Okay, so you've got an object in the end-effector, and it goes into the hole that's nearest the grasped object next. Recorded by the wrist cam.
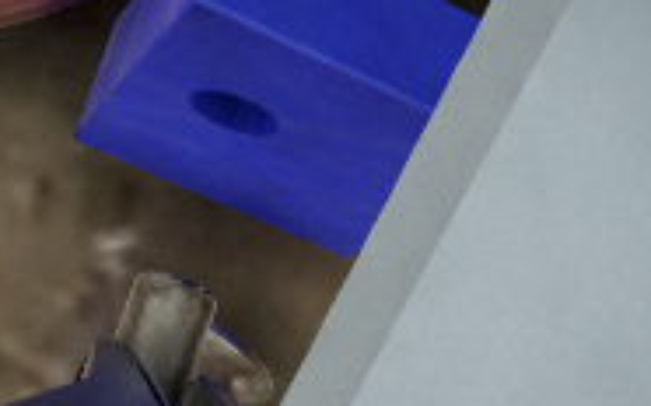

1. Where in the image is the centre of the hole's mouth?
(233, 113)
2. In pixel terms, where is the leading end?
(178, 286)
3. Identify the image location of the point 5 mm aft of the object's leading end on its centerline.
(164, 325)
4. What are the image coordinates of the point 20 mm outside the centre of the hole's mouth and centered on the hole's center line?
(181, 261)
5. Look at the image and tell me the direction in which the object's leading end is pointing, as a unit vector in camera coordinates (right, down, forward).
[0.32, -0.93, 0.16]
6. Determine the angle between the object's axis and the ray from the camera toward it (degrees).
77 degrees
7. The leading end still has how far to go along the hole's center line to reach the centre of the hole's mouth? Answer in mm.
25 mm
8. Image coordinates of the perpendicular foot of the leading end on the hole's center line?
(169, 295)
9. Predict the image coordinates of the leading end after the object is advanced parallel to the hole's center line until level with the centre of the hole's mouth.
(245, 96)
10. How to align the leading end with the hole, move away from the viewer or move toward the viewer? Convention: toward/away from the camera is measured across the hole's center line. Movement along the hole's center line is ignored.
Away
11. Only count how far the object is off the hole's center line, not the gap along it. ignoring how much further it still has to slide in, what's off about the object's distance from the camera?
it's too close
